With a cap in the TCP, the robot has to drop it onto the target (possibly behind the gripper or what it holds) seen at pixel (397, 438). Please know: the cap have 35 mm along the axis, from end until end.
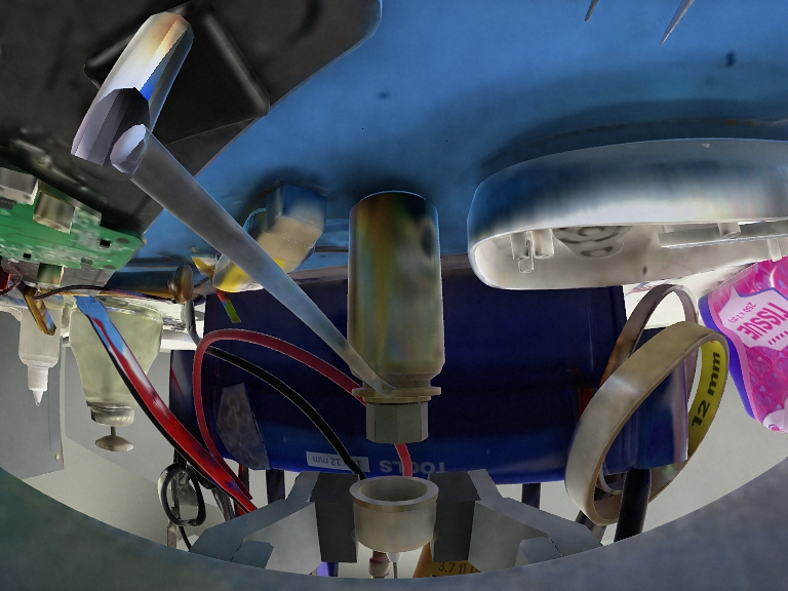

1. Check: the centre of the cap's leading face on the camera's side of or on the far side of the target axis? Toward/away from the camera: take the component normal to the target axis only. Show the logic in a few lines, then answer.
Leading end at (394, 488), target at (397, 438)
Gap along the axis ≈ 11.3 mm
Pushed straight on, it lands at (393, 440)
Its miss has a component of 2.4 px towards the camera
Scale that way ≈ 0.8 px/mm
Offset = 2.4 / 0.8 = 3.0 mm
=> Camera's side
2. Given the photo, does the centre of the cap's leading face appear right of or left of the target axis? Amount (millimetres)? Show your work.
Leading end at (394, 488), target at (397, 438)
Gap along the axis ≈ 11.3 mm
Pushed straight on, it lands at (393, 440)
Its miss has a component of 4.4 px left
Scale that way ≈ 4.52 px/mm
Offset = 4.4 / 4.52 = 1.0 mm
=> Left, 1.0 mm
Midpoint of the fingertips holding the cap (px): (393, 493)
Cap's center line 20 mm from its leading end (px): (394, 562)
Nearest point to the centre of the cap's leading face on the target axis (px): (398, 484)
